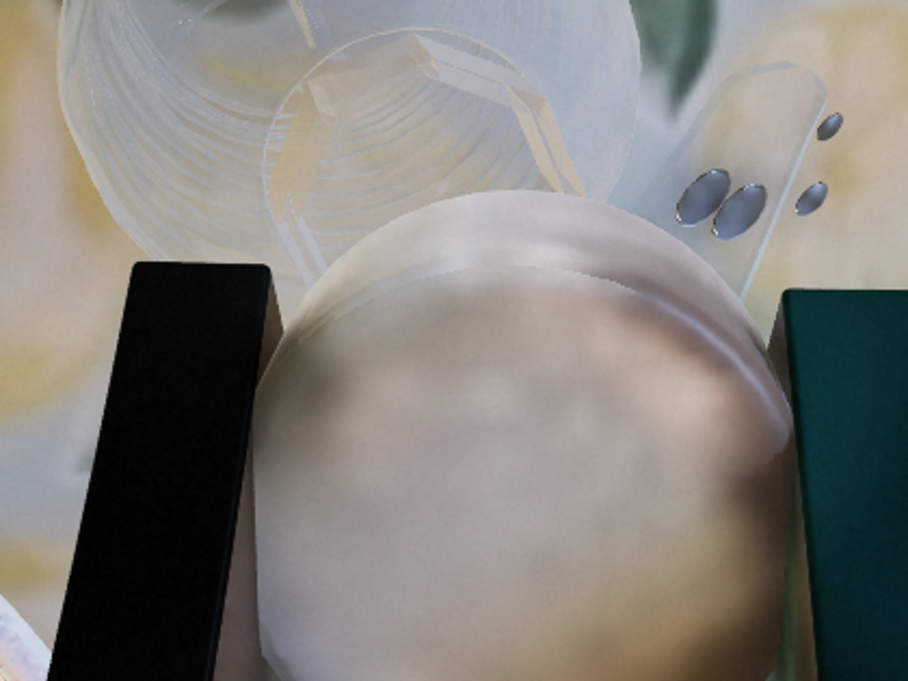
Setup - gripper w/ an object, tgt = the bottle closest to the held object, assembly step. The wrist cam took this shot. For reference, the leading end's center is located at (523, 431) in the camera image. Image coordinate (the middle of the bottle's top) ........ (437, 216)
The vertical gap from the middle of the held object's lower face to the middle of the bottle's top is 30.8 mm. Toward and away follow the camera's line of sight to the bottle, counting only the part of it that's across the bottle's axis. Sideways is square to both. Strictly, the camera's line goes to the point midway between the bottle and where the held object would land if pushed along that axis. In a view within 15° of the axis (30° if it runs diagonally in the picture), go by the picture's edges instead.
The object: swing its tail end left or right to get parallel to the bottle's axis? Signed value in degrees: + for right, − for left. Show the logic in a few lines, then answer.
Leading end at (523, 431)
10 mm back along its center line: (521, 513)
If it were straight, that would be at (566, 515)
The difference has a component of 38.7 px left
At about 20.42 px/mm, that's 38.7 / 20.42 = 1.9 mm
Its tail end leans asin(1.9 / 10) = 11° that way, so its leading end points right
Final answer: 11

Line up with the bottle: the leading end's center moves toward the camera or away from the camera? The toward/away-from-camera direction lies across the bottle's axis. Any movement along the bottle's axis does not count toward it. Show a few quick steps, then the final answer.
Leading end at (523, 431), bottle at (437, 216)
Gap along the axis ≈ 30.8 mm
Pushed straight on, it lands at (435, 257)
Its miss has a component of 36.2 px away from the camera
Scale that way ≈ 12.81 px/mm
Offset = 36.2 / 12.81 = 2.8 mm
Final answer: toward

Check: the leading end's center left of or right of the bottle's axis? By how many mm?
1.5 mm left

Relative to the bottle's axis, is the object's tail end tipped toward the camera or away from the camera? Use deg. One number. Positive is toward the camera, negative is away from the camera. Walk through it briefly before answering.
Leading end at (523, 431)
10 mm back along its center line: (521, 513)
If it were straight, that would be at (566, 515)
The difference has a component of 21.2 px toward the camera
At about 17.74 px/mm, that's 21.2 / 17.74 = 1.2 mm
Its tail end leans asin(1.2 / 10) = 7° that way, so its leading end points away from the camera
Final answer: 7
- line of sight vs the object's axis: 24°
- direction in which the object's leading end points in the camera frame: [0.02, -0.30, 0.95]
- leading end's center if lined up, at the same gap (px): (526, 377)
